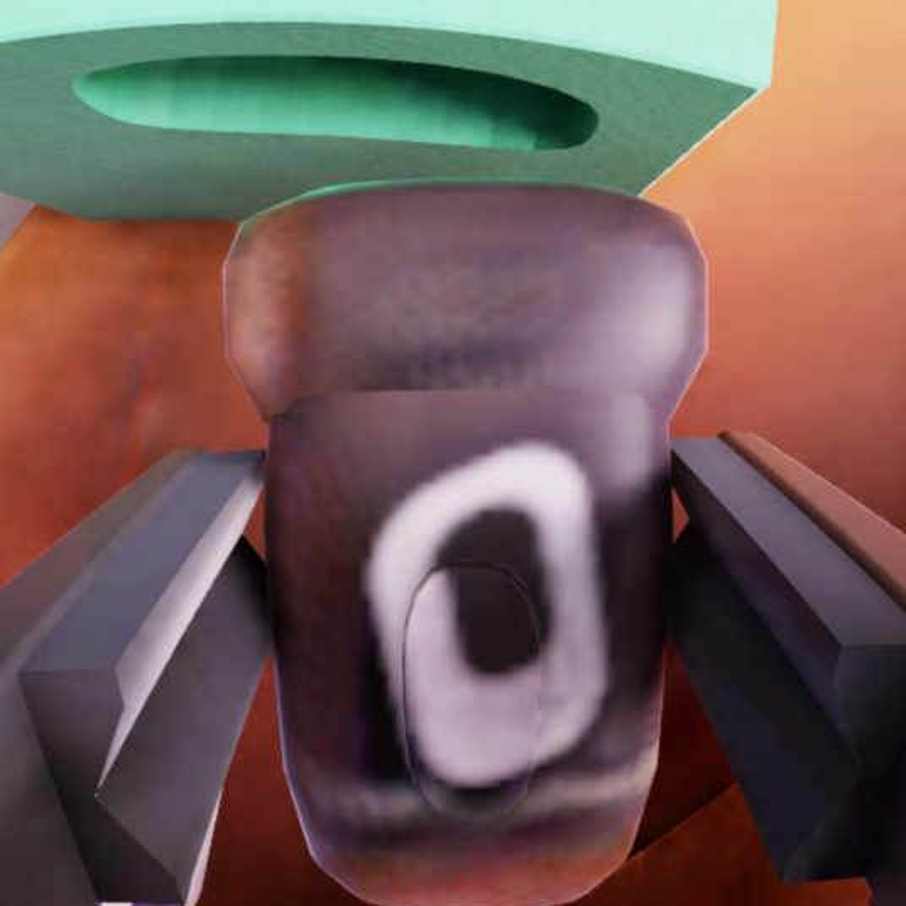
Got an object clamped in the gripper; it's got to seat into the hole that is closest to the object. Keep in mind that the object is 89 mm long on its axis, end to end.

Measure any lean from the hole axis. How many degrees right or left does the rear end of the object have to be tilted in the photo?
7.8° left.
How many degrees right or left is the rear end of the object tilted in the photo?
7.8° right.
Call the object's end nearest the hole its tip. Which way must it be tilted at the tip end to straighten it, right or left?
right
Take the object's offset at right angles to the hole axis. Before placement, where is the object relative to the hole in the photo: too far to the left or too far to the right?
It's too far to the right.
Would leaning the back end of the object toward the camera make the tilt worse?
Yes
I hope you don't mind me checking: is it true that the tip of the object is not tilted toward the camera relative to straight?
Yes
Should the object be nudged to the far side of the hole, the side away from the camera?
No
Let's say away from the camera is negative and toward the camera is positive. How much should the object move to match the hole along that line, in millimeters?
+3.3 mm
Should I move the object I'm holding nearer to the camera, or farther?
I should move it nearer.
